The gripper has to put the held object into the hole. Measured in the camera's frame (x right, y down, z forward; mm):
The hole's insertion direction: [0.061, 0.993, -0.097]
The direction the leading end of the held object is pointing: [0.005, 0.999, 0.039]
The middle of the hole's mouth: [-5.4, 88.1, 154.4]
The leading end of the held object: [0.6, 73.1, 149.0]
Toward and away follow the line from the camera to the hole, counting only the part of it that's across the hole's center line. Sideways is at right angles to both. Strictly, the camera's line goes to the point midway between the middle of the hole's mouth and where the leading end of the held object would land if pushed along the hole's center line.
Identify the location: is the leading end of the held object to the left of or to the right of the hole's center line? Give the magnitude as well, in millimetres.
6.6 mm right

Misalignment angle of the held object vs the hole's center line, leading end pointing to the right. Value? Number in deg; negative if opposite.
-3

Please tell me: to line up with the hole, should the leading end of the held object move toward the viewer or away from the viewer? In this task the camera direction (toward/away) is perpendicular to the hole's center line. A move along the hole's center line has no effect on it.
away

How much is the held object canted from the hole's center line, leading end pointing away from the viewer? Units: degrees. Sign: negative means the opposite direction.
8
